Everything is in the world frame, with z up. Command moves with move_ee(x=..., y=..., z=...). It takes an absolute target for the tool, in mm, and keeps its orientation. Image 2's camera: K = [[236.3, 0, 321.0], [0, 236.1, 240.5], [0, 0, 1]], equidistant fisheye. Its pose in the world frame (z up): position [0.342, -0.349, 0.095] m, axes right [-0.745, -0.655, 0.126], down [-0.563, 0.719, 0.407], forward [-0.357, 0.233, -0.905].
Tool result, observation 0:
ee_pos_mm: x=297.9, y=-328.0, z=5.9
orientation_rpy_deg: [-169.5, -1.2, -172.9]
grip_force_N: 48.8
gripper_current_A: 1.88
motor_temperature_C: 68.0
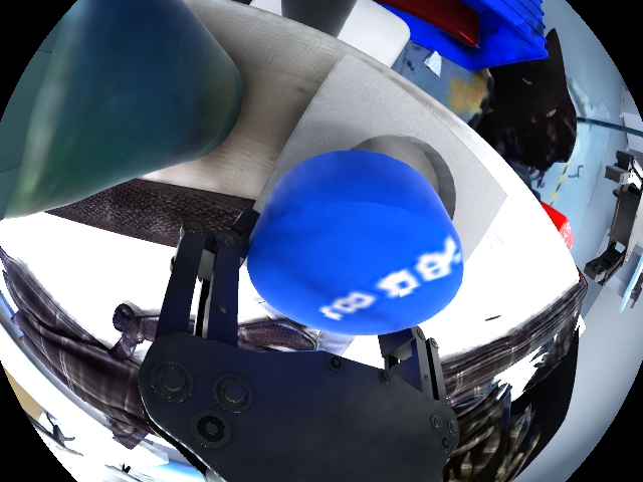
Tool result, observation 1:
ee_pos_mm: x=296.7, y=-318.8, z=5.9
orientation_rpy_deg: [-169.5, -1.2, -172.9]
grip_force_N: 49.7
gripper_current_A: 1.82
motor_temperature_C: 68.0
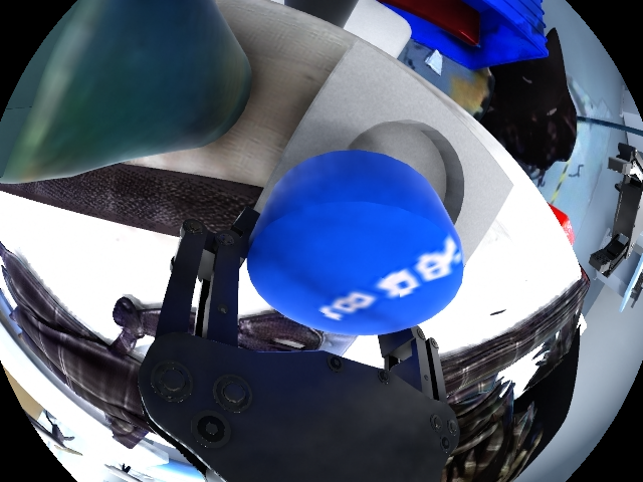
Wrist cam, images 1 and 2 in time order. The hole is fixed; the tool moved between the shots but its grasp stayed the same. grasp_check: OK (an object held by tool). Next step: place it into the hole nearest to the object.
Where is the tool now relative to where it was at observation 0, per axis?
x=-1.2, y=9.2, z=0.0

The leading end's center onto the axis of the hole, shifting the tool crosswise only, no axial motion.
move_ee(x=279.7, y=-348.2, z=5.9)
